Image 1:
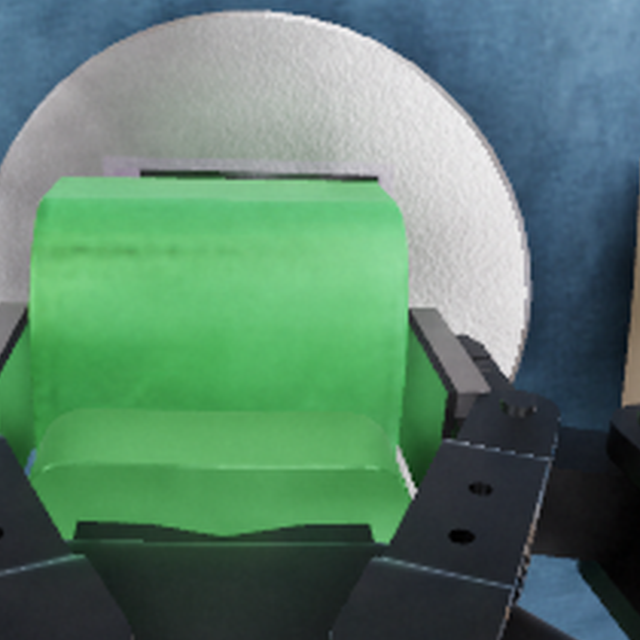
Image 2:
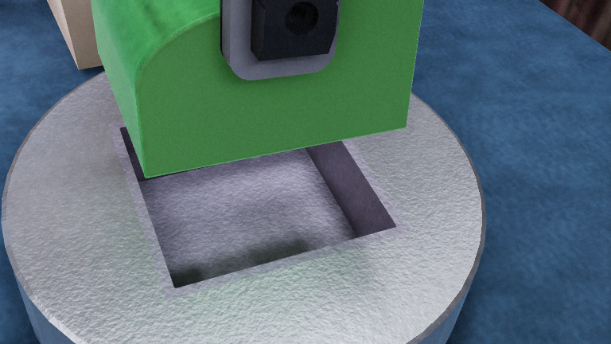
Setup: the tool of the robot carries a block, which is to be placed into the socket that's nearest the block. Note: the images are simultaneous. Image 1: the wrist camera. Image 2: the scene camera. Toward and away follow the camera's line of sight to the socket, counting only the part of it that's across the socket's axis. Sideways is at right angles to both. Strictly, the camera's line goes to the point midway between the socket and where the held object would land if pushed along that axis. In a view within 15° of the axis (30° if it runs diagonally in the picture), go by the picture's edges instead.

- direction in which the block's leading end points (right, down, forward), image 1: [0.00, -0.22, 0.98]
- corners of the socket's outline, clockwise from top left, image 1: (113, 168), (382, 175), (369, 429), (120, 413)
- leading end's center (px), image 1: (216, 329)
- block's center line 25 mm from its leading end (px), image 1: (217, 378)
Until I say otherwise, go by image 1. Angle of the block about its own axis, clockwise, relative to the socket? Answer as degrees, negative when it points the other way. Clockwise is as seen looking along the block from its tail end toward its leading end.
1
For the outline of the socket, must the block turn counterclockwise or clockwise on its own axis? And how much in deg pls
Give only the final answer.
1° counterclockwise
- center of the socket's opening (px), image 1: (244, 302)
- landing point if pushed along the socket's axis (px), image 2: (239, 181)
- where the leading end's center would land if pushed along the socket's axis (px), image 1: (239, 285)
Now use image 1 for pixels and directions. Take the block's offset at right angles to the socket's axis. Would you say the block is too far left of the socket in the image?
Yes
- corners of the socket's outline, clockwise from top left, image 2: (119, 127), (309, 90), (397, 226), (174, 288)
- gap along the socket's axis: 34.2 mm
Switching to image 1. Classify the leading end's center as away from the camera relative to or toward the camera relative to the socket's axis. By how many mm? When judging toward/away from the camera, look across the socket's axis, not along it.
3.4 mm toward
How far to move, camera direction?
3.4 mm away from the camera.
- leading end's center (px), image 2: (241, 88)
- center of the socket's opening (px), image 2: (251, 175)
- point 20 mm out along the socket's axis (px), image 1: (232, 328)
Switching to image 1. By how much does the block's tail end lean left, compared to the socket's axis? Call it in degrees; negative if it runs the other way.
-9
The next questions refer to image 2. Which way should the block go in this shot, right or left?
It should go right.
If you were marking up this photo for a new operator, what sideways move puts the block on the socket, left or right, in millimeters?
Right, 3.5 mm
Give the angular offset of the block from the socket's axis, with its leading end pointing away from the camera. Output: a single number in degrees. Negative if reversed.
-9
